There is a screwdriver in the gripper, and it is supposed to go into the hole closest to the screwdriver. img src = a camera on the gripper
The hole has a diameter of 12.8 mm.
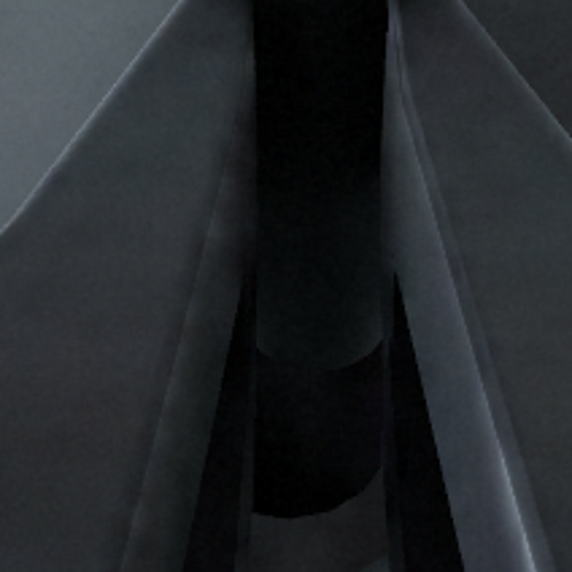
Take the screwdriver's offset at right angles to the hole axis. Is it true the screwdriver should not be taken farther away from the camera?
Yes
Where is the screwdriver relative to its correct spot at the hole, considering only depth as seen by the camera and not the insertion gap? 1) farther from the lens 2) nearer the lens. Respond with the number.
1
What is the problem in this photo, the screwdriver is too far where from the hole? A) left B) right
B
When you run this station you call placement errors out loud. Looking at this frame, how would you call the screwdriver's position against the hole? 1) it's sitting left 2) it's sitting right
2
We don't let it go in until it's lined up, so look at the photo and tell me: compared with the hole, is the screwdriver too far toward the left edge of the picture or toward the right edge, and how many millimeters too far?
Toward the right edge, 2 mm
